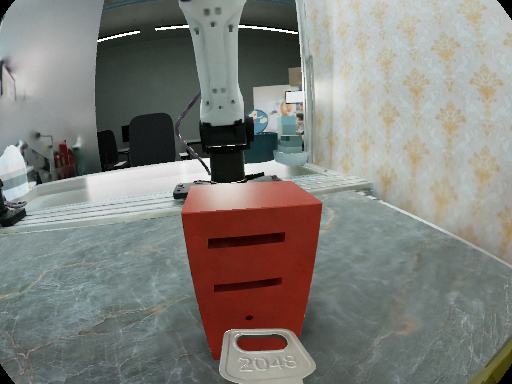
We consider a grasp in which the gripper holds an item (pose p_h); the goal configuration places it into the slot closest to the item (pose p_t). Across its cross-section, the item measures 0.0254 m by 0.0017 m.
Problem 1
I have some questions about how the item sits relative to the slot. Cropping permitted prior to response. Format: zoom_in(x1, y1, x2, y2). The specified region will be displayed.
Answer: zoom_in(100, 184, 300, 384)
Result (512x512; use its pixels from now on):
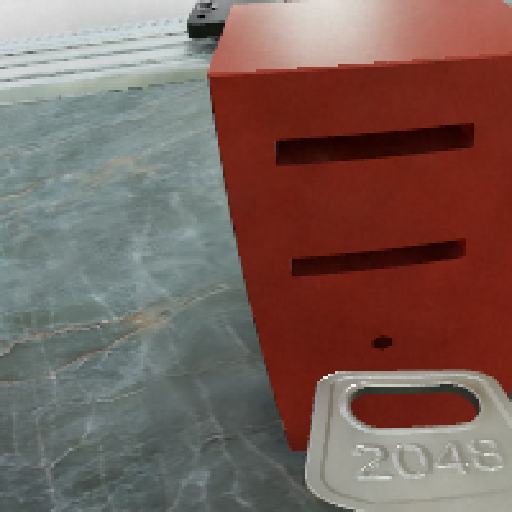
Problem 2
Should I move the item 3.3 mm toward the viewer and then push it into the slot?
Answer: Not yet. That move goes the wrong way. Tilt the item's rear end 5 degrees away from the viewer, pivoting on its leading end. Roll it 12 degrees anticlockwise, as seen from its rear end. Move the item 3.3 mm away from the viewer. Then slide it straight in.
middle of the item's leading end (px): (406, 374)
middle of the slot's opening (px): (379, 259)
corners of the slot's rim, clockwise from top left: (288, 258), (466, 238), (464, 257), (291, 277)
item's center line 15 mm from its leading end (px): (434, 478)
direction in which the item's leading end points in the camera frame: [-0.17, -0.21, 0.96]
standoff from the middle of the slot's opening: 25.1 mm
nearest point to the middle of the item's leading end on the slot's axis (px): (413, 387)
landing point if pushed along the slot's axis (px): (373, 245)
